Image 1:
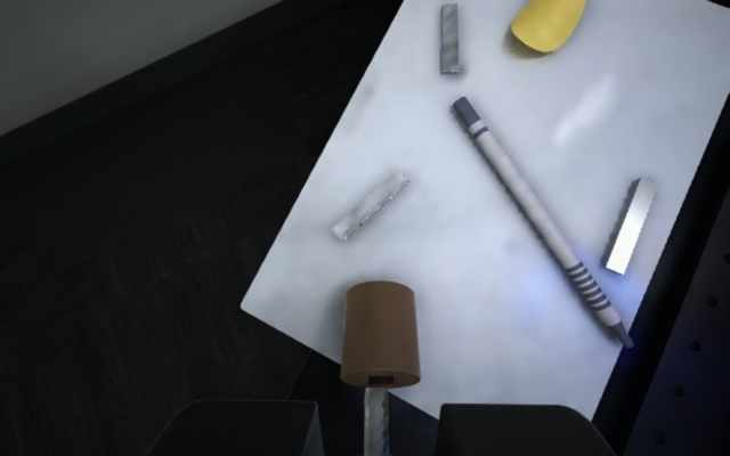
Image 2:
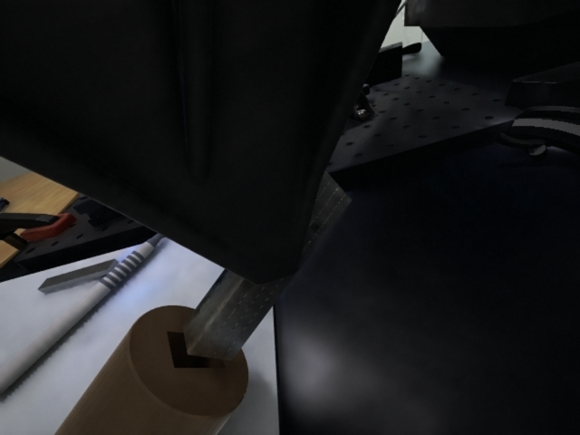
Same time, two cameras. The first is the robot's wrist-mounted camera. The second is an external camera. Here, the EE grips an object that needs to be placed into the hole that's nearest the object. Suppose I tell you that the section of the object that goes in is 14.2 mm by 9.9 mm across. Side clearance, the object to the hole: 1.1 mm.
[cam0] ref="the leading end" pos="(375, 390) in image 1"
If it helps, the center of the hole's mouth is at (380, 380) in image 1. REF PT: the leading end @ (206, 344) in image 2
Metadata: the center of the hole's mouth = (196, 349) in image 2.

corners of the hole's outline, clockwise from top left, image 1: (366, 375), (393, 375), (393, 384), (368, 384)
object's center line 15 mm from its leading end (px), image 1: (375, 428)
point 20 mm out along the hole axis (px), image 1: (380, 430)
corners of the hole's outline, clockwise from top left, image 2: (166, 331), (213, 335), (225, 367), (173, 368)
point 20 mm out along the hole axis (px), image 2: (236, 295)
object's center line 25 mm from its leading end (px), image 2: (258, 274)
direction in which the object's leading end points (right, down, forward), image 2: [-0.60, 0.80, 0.02]
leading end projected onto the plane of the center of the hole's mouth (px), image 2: (198, 356)
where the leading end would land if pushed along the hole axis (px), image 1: (375, 380)
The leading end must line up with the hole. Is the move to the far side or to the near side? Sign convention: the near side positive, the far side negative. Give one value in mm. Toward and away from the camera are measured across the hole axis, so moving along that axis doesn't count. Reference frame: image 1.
-0.1
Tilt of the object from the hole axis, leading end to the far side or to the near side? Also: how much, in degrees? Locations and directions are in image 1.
0.7° to the near side
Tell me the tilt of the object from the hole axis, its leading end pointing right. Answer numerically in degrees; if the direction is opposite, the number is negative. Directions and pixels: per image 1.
-0.1
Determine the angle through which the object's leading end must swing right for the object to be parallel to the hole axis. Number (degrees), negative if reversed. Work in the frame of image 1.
0.1
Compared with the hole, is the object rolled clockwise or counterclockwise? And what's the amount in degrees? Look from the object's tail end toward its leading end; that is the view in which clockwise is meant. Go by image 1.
4.5° clockwise
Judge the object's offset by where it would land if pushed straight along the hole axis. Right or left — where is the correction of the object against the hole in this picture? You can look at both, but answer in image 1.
Right
